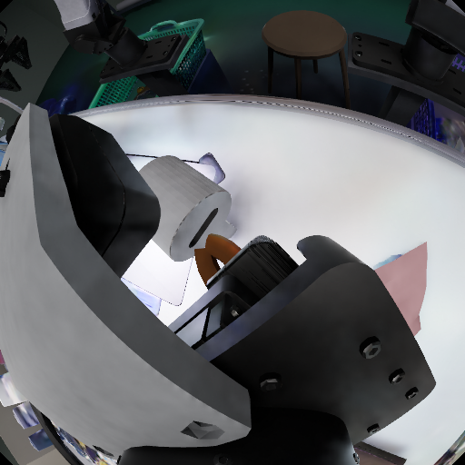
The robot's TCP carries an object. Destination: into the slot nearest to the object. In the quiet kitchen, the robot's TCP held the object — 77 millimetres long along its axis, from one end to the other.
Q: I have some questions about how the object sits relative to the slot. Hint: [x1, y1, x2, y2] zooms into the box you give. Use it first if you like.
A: [150, 170, 260, 280]
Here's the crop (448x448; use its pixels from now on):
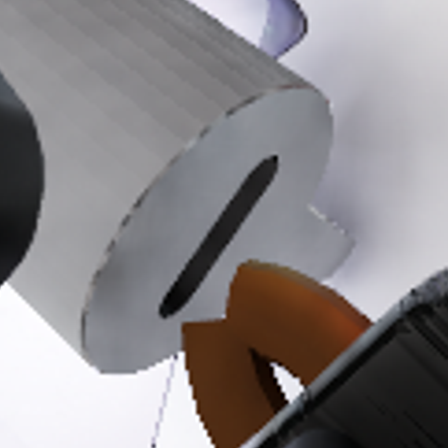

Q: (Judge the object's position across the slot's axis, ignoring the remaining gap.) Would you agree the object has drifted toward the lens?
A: Yes

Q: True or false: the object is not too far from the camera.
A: True

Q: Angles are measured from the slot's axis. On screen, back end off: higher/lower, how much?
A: Lower, 11°

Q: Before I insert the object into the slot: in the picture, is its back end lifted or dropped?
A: Dropped

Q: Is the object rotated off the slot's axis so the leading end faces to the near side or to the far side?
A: far side

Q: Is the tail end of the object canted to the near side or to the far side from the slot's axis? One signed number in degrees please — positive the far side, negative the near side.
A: -3

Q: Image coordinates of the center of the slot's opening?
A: (218, 239)

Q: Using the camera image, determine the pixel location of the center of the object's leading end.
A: (217, 292)

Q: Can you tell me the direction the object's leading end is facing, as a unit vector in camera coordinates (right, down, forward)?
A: [-0.61, -0.72, 0.33]

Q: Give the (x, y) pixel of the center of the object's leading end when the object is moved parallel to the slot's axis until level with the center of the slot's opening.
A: (164, 247)

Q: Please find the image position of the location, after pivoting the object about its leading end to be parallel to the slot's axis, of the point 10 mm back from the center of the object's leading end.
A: (261, 330)

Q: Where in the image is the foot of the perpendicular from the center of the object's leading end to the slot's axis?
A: (267, 279)
